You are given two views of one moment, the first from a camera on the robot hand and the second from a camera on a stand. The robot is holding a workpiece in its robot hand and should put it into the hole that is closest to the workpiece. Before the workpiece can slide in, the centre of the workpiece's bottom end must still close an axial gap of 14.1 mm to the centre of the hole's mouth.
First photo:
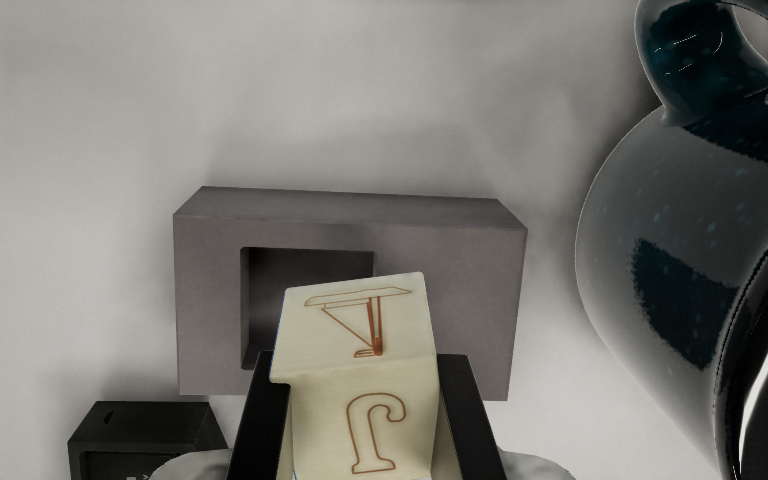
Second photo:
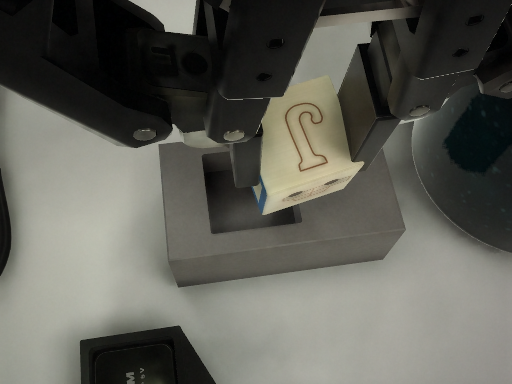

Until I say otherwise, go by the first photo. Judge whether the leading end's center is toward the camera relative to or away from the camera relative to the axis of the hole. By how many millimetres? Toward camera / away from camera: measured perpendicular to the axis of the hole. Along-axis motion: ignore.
toward, 0.8 mm
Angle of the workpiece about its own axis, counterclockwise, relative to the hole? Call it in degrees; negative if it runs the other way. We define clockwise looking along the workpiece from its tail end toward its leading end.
11
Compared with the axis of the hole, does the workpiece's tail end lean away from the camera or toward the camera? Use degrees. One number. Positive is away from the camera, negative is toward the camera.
12
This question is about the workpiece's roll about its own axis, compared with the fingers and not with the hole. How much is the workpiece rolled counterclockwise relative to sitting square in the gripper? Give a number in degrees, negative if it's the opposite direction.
10
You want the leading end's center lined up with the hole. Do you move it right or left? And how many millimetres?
left, 12.9 mm
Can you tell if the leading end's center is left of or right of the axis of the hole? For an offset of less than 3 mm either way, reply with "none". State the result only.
right
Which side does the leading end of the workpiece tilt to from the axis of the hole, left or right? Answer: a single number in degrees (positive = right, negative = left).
1
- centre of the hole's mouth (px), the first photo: (307,312)
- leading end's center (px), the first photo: (362,333)
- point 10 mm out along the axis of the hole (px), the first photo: (305,328)
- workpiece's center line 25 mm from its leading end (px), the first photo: (363,412)
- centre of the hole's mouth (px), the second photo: (250,187)
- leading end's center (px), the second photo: (288,162)
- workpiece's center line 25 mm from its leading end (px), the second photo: (297,138)
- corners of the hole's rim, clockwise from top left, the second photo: (201,154), (287,144), (302,222), (211,234)
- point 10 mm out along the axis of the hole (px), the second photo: (251,174)
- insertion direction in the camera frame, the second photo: [-0.03, 0.43, 0.90]
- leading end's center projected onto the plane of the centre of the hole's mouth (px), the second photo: (285,181)
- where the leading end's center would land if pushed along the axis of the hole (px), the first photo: (361,310)
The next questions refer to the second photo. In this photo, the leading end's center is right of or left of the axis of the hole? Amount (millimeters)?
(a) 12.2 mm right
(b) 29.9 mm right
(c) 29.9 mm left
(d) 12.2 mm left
a
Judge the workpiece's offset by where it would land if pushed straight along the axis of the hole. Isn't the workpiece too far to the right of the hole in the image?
Yes
